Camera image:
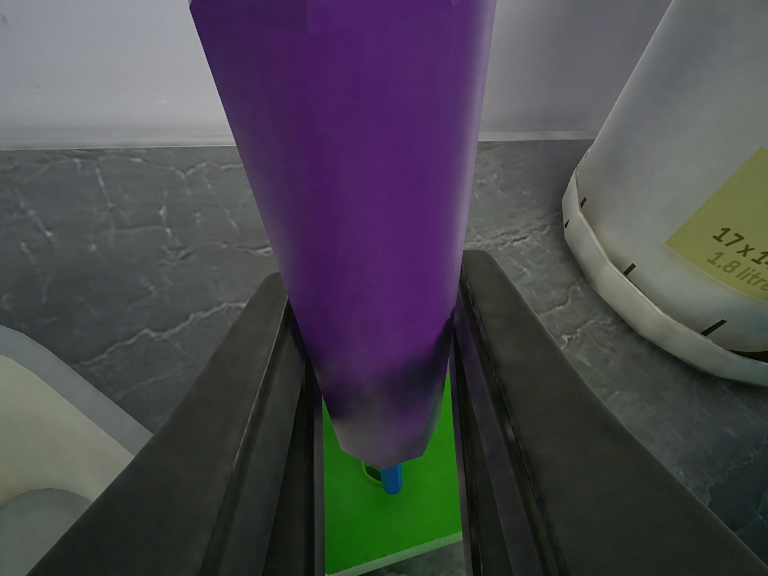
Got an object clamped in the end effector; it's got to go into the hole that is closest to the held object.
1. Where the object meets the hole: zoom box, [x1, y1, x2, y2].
[320, 410, 460, 550]
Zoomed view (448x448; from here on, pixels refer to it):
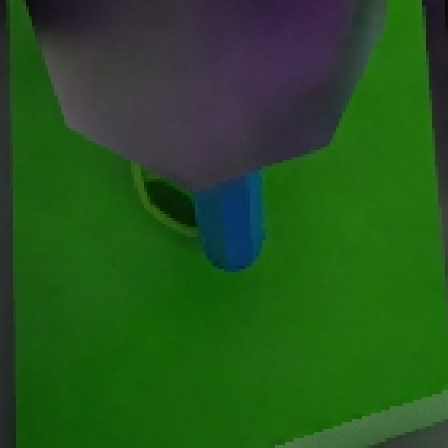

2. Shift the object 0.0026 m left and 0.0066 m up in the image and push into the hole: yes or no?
No. Swing the object's upper end 13.9° right, pivoting on its lower end. Then make that move, and push it straight in.

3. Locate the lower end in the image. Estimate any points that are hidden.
(232, 246)

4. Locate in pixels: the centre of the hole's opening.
(197, 166)

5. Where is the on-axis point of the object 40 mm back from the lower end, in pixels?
(213, 64)

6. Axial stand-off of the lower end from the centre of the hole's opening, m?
0.0017 m

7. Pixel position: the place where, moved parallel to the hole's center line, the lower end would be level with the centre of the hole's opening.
(228, 251)

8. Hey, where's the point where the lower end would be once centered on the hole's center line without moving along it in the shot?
(201, 160)
